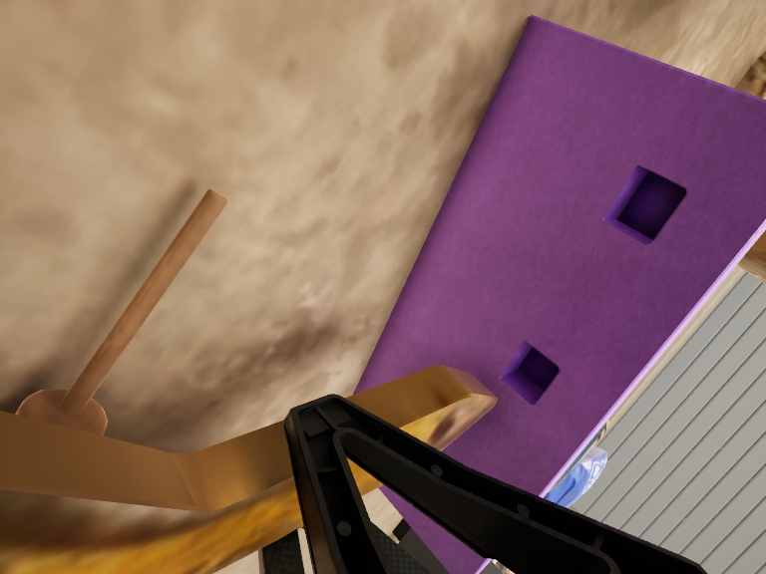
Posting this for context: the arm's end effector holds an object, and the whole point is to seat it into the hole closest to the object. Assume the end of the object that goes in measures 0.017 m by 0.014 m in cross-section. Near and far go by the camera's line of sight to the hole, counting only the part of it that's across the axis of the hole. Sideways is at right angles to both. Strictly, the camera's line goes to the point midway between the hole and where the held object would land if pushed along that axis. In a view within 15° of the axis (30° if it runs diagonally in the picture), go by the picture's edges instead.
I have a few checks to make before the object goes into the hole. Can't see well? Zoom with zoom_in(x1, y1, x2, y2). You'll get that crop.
zoom_in(350, 240, 600, 490)
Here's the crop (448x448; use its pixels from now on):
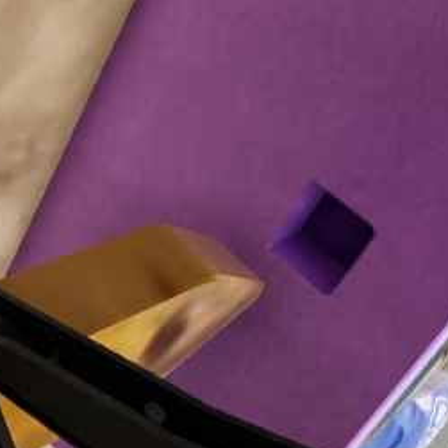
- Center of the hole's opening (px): [320, 239]
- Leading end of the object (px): [240, 265]
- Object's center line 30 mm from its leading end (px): [137, 312]
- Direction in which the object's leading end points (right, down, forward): [0.73, -0.13, 0.67]
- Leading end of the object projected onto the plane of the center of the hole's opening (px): [273, 248]
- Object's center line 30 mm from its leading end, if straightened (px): [149, 312]
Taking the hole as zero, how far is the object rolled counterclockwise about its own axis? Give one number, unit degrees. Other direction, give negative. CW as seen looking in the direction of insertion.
1
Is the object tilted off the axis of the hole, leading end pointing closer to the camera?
Yes
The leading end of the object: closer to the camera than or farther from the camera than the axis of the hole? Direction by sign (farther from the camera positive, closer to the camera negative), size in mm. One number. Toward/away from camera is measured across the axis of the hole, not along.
10.7
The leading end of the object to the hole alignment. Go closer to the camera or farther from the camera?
Closer
